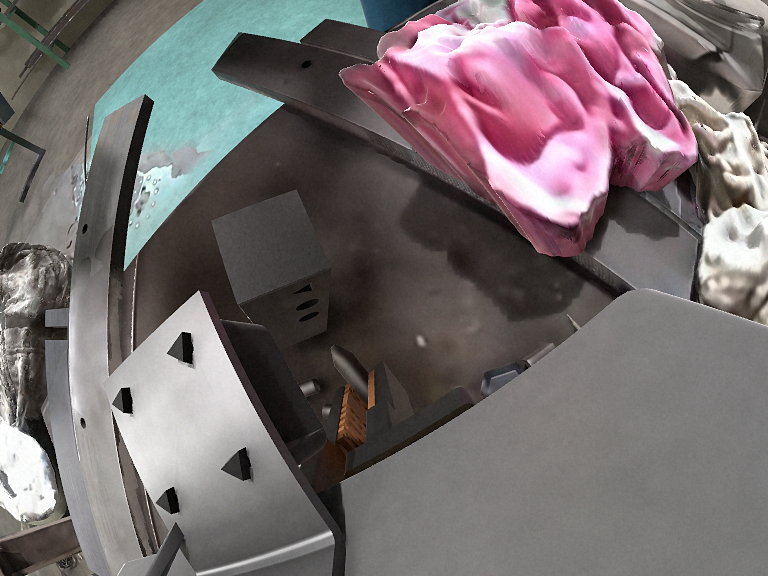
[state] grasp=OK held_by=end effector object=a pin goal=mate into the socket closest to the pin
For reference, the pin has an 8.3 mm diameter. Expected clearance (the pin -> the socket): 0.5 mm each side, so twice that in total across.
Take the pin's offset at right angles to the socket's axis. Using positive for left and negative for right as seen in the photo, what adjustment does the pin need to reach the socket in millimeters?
+2 mm
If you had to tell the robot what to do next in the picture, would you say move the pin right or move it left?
I'd say move it left.
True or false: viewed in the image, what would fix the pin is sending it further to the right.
False
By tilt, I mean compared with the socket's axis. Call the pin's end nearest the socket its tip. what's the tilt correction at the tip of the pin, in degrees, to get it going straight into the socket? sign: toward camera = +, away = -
-19°
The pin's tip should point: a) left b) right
b
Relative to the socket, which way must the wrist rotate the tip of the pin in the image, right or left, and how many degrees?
Right, 13 degrees
